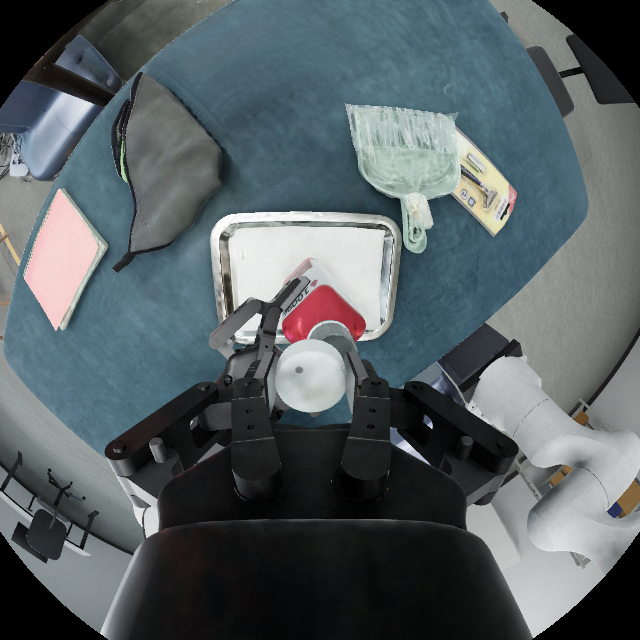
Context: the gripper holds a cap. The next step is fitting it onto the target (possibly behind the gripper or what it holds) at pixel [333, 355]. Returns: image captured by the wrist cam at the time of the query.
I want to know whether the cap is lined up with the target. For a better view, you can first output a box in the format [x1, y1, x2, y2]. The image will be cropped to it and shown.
[210, 270, 390, 450]
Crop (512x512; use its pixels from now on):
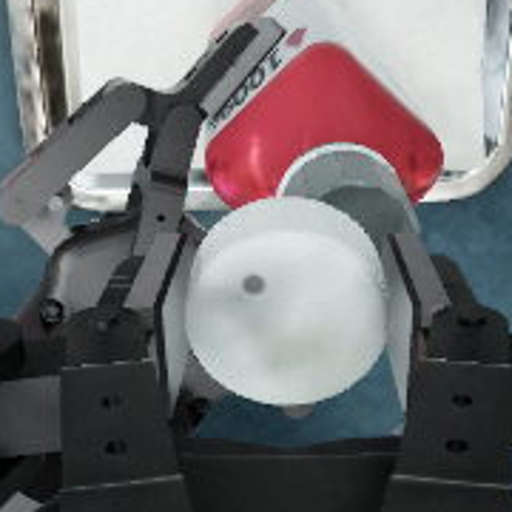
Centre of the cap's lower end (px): (286, 283)

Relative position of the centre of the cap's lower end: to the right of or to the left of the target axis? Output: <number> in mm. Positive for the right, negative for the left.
-16.8

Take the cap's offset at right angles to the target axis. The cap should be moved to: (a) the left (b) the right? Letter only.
b
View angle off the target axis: 34°

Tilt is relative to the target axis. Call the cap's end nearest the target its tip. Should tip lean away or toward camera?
toward
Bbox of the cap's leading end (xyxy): [191, 194, 382, 361]
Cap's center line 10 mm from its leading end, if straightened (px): (291, 311)
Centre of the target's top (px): (352, 241)

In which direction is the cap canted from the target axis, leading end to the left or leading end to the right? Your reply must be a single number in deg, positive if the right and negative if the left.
+3

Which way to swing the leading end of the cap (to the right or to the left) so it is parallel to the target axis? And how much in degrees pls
3° left

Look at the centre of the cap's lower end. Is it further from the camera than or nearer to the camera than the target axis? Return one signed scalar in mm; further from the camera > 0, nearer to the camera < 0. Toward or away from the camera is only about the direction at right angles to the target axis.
-10.3

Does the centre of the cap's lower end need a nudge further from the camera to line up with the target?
Yes
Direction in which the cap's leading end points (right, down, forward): [-0.05, -0.31, 0.95]
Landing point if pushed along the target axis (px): (277, 222)
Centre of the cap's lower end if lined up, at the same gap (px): (370, 302)
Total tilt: 8°
